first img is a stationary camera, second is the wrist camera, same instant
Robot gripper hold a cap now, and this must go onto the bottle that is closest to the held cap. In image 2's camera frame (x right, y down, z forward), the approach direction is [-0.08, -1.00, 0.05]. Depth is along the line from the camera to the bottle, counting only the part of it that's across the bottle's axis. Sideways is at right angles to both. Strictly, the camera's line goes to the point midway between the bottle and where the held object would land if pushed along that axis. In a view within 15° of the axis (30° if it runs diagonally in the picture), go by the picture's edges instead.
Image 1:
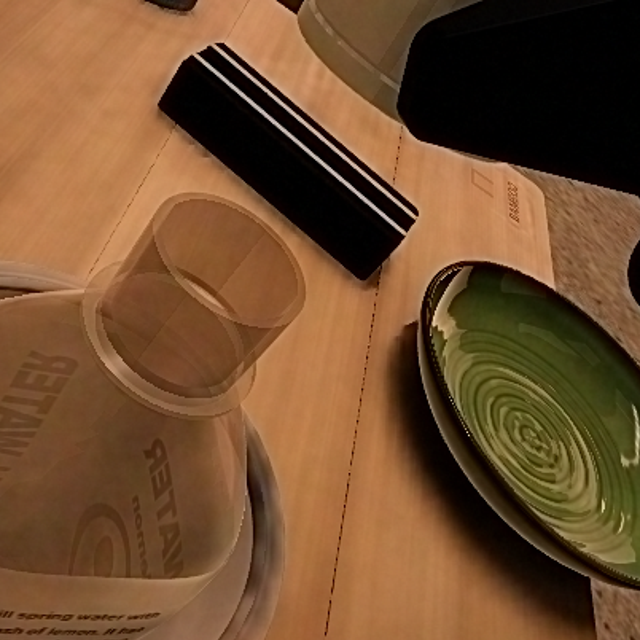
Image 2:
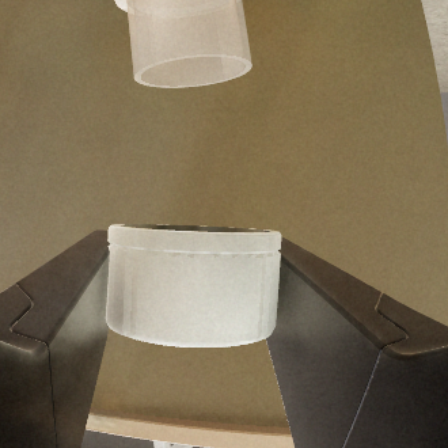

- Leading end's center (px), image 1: (408, 83)
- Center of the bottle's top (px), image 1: (232, 256)
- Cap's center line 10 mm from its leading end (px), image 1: (457, 10)
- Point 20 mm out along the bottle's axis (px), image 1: (312, 154)
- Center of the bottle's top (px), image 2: (193, 73)
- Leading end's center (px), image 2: (195, 228)
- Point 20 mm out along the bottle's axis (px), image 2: (203, 167)
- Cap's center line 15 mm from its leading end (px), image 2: (191, 307)
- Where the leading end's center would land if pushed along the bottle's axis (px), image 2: (178, 63)
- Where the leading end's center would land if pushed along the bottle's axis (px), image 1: (271, 250)
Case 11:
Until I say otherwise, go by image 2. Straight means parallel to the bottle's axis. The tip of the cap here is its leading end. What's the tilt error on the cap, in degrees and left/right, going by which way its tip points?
7° right
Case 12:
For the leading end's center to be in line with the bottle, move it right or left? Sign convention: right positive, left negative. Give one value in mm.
3
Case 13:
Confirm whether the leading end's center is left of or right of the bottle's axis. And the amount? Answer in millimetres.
Left, 3 mm
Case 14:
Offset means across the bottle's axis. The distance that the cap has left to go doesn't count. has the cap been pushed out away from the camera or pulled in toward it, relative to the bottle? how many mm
pulled in toward the camera, 8 mm
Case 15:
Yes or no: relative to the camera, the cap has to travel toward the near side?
No
